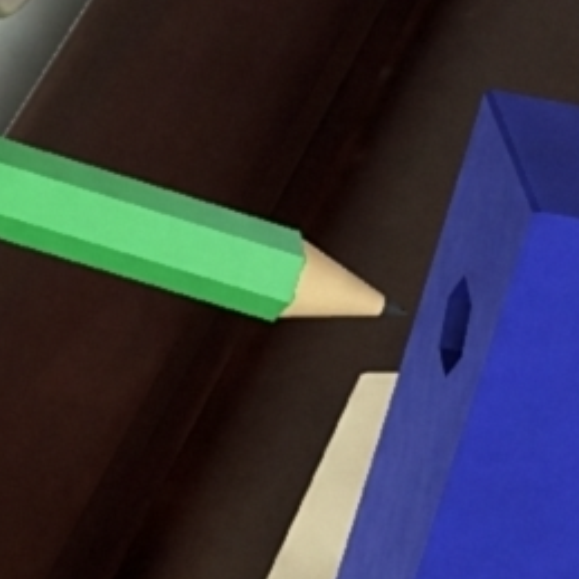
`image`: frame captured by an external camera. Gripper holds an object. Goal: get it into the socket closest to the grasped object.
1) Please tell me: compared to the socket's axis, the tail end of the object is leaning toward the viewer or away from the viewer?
Toward

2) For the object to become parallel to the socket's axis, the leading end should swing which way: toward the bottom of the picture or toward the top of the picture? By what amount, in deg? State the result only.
7° up

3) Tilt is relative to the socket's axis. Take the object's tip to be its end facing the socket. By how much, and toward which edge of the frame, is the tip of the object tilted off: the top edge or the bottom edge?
7° toward the bottom edge

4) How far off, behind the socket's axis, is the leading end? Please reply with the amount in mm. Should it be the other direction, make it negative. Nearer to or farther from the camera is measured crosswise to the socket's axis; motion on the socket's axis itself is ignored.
-1.7
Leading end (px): (406, 313)
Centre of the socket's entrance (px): (455, 326)
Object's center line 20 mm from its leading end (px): (190, 247)
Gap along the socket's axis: 4.9 mm
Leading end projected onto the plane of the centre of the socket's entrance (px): (461, 323)
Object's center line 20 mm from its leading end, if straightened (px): (178, 275)
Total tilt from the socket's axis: 9°
